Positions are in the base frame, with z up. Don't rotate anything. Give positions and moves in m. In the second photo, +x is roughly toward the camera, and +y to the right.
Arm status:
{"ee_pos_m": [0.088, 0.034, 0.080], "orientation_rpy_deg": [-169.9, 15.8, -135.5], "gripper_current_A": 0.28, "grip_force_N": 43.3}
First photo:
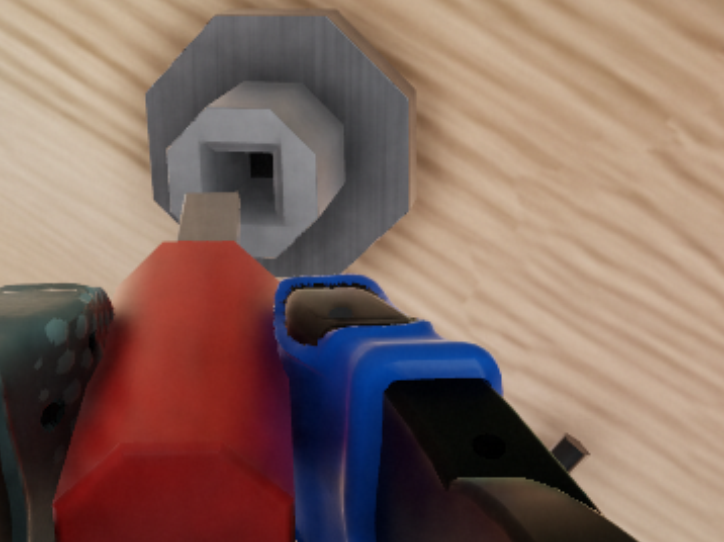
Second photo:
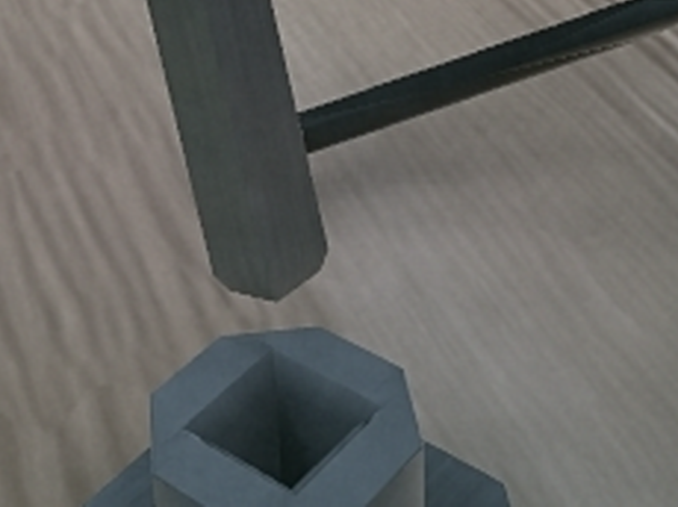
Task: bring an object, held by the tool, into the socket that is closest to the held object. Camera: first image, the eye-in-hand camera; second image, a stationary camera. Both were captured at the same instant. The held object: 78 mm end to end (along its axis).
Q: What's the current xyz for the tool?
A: [0.088, 0.034, 0.080]
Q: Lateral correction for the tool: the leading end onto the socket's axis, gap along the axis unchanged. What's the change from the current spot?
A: [0.000, 0.000, 0.000]
